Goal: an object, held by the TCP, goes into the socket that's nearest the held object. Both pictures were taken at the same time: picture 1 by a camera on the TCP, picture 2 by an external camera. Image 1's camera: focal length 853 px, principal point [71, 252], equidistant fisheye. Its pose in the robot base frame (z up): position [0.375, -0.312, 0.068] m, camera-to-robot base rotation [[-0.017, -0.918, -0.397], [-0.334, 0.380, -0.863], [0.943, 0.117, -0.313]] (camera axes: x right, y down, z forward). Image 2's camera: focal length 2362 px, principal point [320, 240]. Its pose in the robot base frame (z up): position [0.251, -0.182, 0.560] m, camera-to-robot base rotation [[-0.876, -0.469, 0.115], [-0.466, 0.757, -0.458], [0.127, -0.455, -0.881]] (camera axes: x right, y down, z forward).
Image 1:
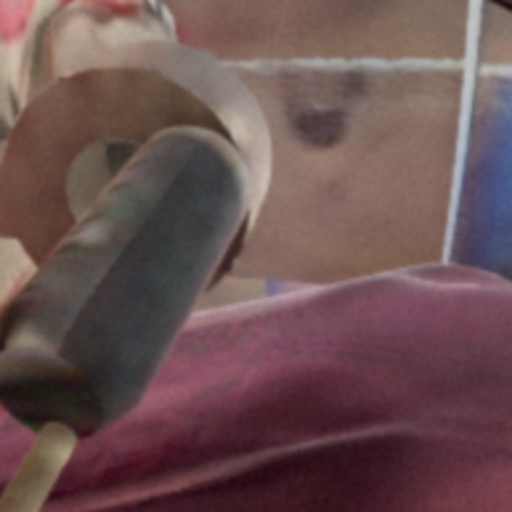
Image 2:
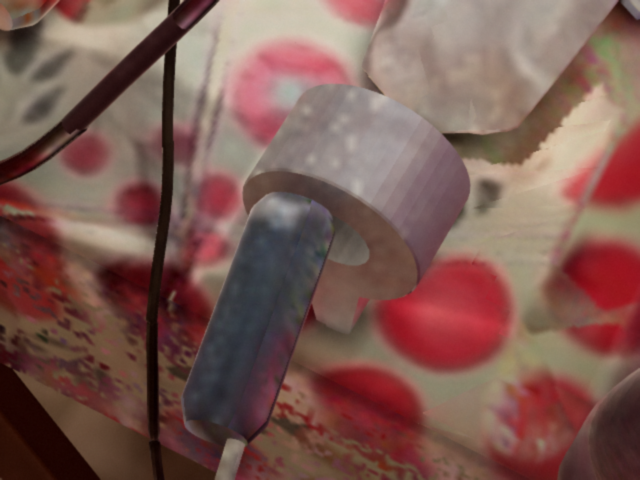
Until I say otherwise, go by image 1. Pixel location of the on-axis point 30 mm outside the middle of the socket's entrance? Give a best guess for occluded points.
[69, 254]
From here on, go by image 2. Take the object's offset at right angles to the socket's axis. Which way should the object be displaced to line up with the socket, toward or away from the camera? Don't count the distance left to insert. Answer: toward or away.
away
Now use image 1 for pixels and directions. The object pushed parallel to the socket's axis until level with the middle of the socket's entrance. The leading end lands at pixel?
[206, 162]
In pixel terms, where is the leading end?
[201, 169]
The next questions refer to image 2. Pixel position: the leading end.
[299, 206]
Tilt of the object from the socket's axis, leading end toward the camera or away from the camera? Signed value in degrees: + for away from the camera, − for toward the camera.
-4
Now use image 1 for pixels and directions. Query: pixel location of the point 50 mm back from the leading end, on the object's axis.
[92, 339]
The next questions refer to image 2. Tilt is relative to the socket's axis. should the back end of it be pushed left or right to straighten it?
left
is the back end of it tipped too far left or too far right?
right
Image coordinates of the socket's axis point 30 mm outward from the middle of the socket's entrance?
[274, 327]
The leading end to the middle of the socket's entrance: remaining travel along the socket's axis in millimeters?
5.0 mm
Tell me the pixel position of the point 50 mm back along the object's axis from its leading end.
[238, 385]
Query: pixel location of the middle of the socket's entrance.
[329, 236]
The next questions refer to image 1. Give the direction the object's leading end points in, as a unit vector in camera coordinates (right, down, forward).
[0.41, -0.54, 0.73]
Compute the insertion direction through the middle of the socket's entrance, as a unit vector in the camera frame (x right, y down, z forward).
[0.33, -0.38, 0.86]
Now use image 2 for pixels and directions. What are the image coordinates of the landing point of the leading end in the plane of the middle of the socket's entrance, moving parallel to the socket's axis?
[308, 191]
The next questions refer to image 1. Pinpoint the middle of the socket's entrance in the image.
[121, 195]
